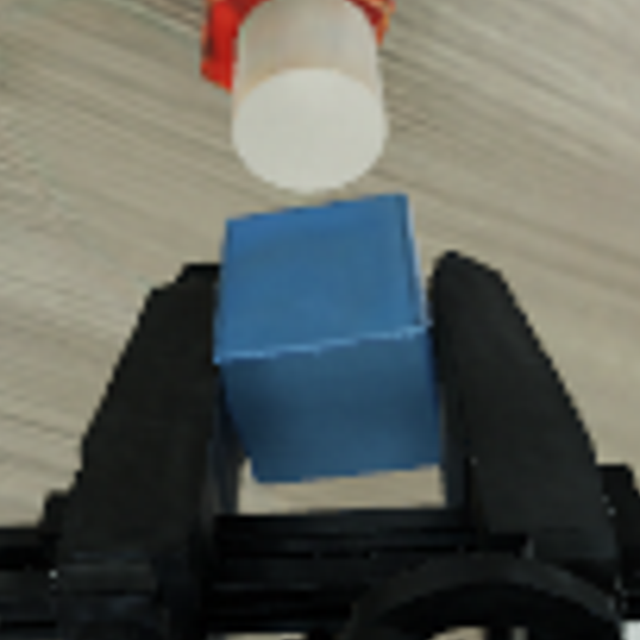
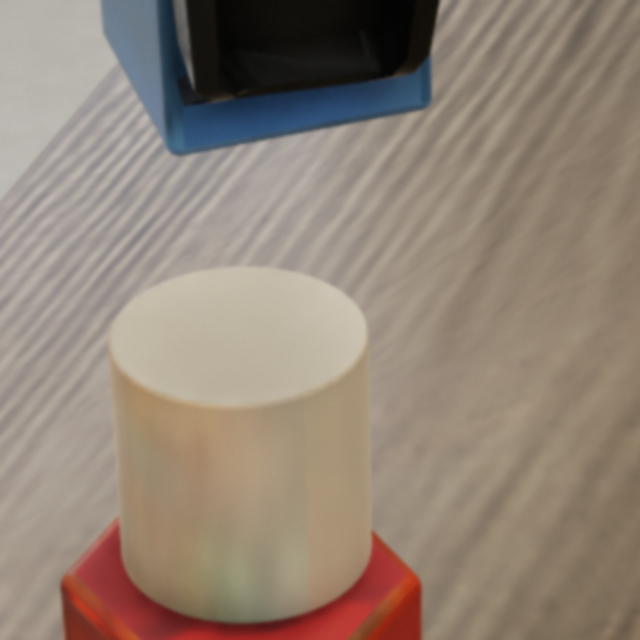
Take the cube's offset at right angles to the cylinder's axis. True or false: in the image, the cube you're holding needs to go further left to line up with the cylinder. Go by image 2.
True
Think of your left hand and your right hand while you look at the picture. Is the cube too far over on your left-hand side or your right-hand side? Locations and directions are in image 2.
It's too far over on the right-hand side.
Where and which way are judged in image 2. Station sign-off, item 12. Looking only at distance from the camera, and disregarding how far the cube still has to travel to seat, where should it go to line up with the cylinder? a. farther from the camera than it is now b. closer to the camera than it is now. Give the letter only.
b
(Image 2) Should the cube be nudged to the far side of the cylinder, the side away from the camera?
No
